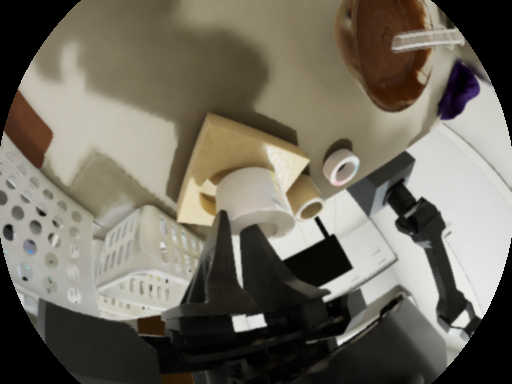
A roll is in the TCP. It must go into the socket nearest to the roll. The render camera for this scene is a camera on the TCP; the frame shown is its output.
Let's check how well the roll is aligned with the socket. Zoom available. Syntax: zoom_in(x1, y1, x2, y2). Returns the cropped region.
zoom_in(190, 100, 340, 250)
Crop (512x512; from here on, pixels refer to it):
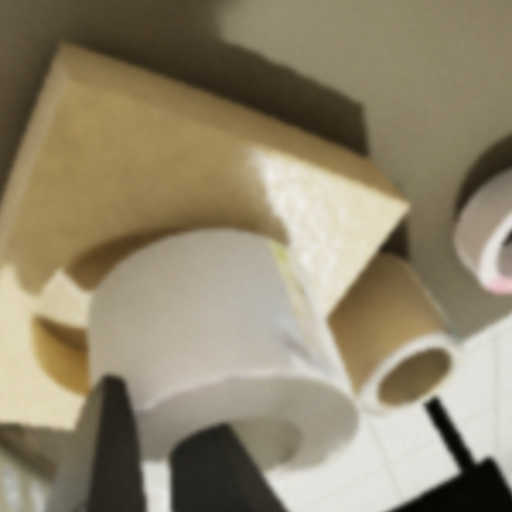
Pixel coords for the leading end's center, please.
[201, 317]
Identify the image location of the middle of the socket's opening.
[149, 326]
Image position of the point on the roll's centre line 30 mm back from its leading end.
[222, 411]
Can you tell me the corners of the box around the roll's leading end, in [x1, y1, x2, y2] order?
[87, 229, 310, 384]
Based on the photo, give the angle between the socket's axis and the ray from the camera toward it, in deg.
46°
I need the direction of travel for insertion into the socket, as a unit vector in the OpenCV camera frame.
[-0.29, -0.68, 0.67]
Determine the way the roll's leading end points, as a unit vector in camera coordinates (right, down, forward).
[-0.19, -0.74, 0.65]
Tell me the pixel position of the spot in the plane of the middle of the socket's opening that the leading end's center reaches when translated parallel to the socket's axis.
[197, 308]
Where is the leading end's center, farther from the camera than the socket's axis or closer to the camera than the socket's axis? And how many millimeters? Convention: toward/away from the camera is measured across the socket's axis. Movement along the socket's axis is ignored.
closer, 0.8 mm
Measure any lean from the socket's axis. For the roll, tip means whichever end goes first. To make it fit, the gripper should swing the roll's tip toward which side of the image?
Left
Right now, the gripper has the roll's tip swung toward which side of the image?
Right
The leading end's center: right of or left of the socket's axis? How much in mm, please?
right, 13.7 mm
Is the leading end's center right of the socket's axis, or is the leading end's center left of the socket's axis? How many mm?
right, 13.7 mm
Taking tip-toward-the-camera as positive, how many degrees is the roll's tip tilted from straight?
2 degrees
